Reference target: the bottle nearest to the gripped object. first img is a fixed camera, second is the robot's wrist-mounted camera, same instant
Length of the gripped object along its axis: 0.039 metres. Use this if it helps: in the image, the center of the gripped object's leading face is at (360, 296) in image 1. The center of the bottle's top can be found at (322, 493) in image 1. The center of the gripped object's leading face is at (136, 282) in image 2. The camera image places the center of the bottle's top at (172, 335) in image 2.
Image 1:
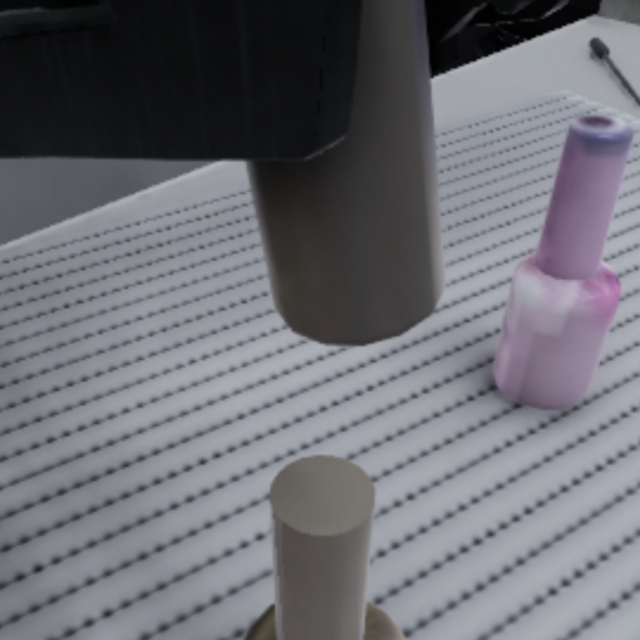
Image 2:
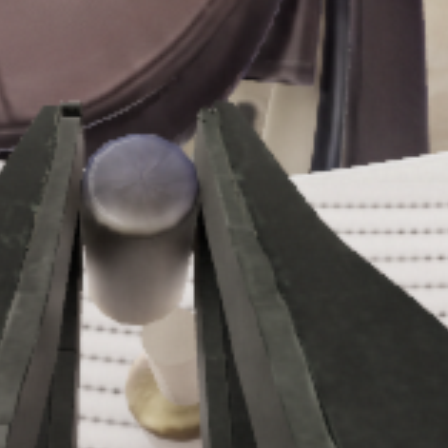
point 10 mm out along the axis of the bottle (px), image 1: (324, 428)
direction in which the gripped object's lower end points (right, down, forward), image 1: [0.17, 0.73, 0.66]
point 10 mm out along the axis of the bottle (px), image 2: (167, 317)
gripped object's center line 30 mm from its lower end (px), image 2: (139, 209)
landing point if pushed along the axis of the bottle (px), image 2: (153, 332)
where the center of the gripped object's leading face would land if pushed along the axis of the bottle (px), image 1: (349, 481)

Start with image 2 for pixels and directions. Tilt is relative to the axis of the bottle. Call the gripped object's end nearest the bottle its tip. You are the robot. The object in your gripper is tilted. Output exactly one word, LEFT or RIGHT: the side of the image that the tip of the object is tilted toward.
LEFT

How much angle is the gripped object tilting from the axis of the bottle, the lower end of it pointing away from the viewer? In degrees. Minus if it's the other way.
7.1

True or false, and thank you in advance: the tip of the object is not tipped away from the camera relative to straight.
False

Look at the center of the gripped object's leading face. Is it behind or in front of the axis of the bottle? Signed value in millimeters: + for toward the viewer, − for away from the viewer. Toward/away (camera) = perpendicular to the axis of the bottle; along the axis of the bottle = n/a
-1.6

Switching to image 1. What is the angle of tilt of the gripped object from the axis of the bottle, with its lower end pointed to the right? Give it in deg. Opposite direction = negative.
9.3

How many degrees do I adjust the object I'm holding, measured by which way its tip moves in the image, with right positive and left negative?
-9.3°
